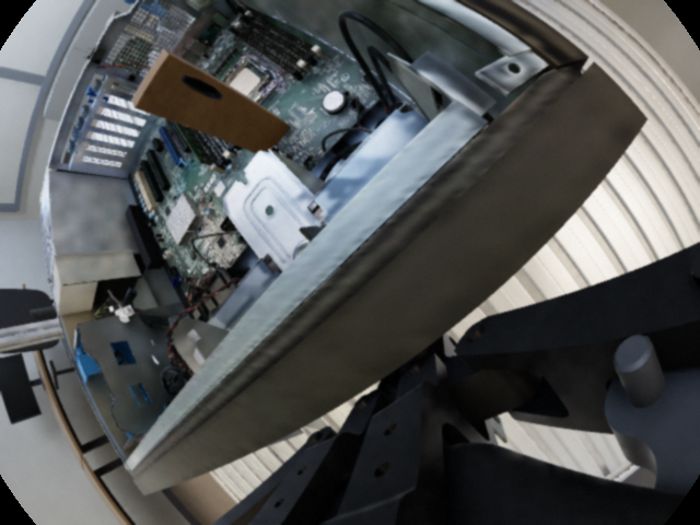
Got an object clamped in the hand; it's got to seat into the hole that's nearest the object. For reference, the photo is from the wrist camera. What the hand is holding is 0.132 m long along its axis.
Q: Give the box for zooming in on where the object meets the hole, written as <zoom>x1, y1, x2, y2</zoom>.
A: <zoom>170, 20, 400, 250</zoom>
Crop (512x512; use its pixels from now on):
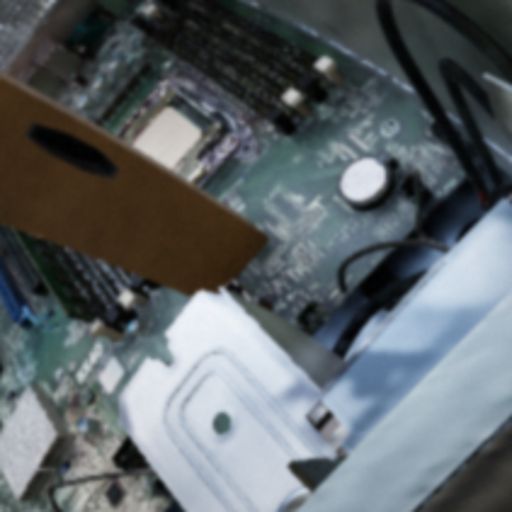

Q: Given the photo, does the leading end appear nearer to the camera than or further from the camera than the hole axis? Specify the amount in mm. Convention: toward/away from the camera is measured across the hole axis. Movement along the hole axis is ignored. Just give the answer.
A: 0.5 mm further

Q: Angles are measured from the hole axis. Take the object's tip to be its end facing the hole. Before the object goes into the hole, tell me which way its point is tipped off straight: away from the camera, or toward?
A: Toward

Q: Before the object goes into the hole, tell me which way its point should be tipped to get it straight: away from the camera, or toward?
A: Away

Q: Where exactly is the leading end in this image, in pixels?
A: [321, 459]

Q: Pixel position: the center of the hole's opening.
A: [74, 152]

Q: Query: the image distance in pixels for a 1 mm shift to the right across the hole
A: 3.4

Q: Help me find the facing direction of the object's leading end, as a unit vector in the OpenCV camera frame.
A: [-0.69, -0.72, 0.06]

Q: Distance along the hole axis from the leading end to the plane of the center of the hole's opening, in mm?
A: 130.7 mm

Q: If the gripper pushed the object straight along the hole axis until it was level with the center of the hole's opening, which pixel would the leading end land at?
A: [65, 161]
